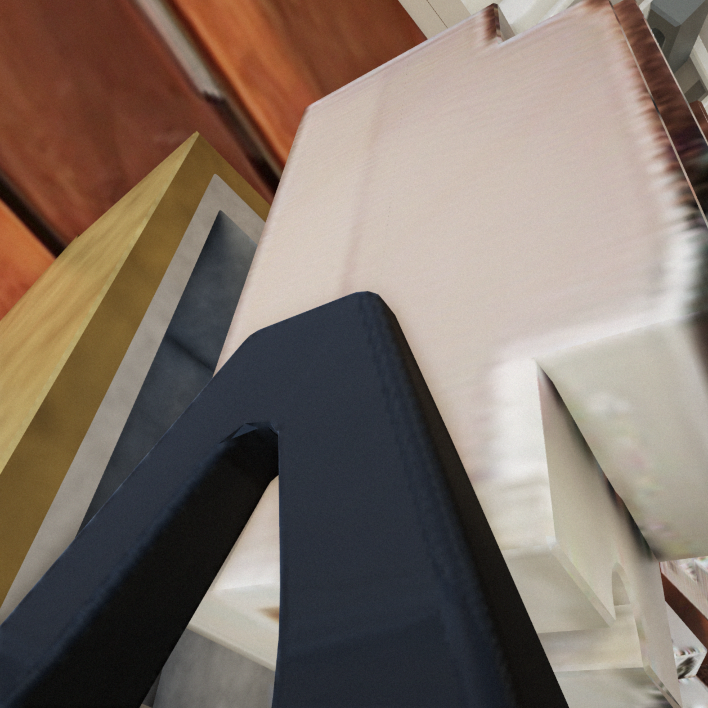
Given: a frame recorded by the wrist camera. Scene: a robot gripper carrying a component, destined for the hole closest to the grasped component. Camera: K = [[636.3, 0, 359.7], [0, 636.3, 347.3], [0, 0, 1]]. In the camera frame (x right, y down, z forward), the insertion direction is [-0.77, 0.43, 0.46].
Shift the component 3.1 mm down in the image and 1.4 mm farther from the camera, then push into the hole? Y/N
No. Swing the component's tail end 9° up in the image, pivoting on its leading end. Twist it 3° clockwise, as seen from its tail end. Then make that move, and slide it straight in.

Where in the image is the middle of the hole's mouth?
(250, 429)

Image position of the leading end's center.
(332, 360)

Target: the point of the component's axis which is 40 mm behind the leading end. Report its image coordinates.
(639, 255)

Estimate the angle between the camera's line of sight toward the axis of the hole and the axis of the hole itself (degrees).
50°

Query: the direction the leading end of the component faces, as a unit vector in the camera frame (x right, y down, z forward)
[-0.83, 0.29, 0.47]

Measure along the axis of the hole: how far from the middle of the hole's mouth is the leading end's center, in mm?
19.3 mm

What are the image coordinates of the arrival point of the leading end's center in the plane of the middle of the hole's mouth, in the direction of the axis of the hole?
(235, 414)
